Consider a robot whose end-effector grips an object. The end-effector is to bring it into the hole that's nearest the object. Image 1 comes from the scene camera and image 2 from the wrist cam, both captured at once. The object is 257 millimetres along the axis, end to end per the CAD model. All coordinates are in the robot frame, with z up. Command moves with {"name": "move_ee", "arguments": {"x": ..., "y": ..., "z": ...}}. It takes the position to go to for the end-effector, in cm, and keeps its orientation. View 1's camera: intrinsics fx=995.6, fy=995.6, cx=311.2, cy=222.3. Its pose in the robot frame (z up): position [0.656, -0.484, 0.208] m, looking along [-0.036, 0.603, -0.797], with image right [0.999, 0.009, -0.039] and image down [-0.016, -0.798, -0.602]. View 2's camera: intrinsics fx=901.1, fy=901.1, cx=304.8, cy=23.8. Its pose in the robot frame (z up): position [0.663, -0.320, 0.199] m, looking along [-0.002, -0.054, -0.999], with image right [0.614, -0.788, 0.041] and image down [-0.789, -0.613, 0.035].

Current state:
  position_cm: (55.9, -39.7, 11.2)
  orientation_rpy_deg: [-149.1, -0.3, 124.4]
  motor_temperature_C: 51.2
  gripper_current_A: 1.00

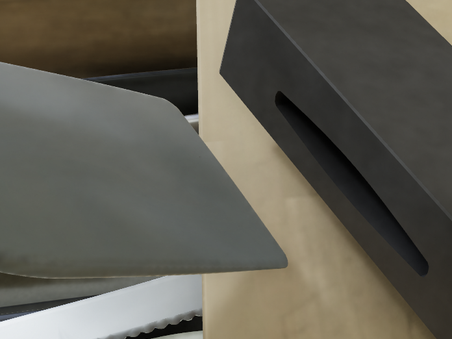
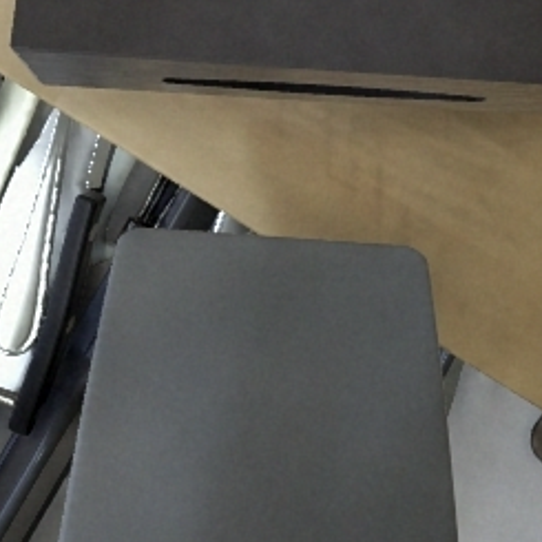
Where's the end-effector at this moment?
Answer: (55.9, -39.7, 11.2)
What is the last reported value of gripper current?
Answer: 1.00 A
